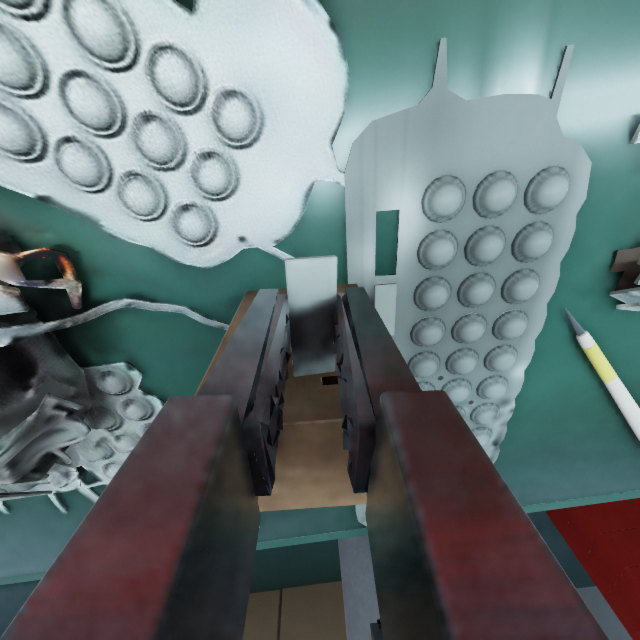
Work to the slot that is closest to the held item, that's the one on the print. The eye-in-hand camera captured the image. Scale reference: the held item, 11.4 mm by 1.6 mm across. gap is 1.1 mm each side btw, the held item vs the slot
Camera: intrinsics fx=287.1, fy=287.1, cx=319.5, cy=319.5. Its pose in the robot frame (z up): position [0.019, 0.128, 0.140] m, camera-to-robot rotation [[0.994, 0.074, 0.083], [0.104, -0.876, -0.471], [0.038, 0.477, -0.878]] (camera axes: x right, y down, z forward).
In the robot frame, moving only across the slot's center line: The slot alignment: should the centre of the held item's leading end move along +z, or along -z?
-z

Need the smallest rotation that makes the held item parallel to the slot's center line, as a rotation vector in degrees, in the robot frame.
[-1, 0, 3]

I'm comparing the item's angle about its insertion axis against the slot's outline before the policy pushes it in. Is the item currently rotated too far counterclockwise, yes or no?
Yes.

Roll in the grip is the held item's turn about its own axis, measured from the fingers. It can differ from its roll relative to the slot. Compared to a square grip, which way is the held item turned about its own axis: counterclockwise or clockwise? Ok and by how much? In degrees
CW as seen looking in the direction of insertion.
Counterclockwise, 9.7°

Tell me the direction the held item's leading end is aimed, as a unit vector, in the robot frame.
[0.12, -0.99, -0.02]

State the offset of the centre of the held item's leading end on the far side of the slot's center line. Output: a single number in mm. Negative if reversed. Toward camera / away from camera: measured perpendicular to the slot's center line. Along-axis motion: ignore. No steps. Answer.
-3.5

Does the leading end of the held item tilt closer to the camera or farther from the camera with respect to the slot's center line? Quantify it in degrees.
Farther, 1.2°
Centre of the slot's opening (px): (344,379)
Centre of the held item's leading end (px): (314,372)
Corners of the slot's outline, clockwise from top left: (320,376), (366,373), (368,381), (321,385)
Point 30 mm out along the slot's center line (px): (340,282)
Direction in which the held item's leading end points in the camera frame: [0.01, 0.87, 0.50]
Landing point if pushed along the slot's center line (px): (316,389)
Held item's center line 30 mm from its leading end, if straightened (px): (303,265)
